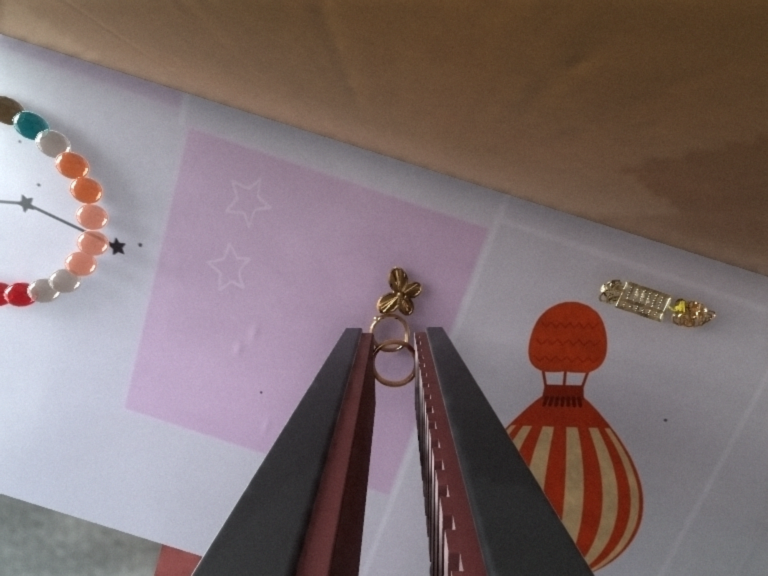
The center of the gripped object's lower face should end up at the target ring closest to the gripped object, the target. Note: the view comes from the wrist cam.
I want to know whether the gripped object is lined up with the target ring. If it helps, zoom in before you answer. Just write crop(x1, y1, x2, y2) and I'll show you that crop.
crop(330, 310, 440, 420)
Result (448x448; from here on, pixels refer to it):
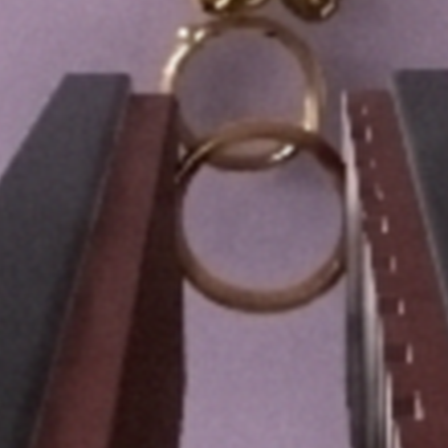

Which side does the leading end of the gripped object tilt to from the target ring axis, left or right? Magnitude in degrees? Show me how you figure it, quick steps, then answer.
Leading end at (267, 207)
10 mm back along its center line: (268, 270)
If it were straight, that would be at (266, 270)
The difference has a component of 1.4 px right
At about 17.59 px/mm, that's 1.4 / 17.59 = 0.1 mm
Its tail end leans asin(0.1 / 10) = 1° that way, so its leading end points left
Answer: 1 degree left

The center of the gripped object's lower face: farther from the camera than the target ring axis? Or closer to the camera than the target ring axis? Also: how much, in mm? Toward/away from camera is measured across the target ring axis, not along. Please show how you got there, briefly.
Leading end at (267, 207), target ring at (238, 95)
Gap along the axis ≈ 19.0 mm
Pushed straight on, it lands at (268, 120)
Its miss has a component of 23.8 px farther from the camera
Scale that way ≈ 12.59 px/mm
Offset = 23.8 / 12.59 = 1.9 mm
Answer: 1.9 mm farther

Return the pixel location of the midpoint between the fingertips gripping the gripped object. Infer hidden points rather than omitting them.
(262, 257)

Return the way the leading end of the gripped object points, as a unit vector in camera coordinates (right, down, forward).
[0.03, -0.15, 0.99]

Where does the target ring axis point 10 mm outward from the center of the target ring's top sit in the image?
(234, 134)

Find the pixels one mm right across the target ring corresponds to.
13.0

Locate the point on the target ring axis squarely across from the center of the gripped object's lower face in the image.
(231, 177)
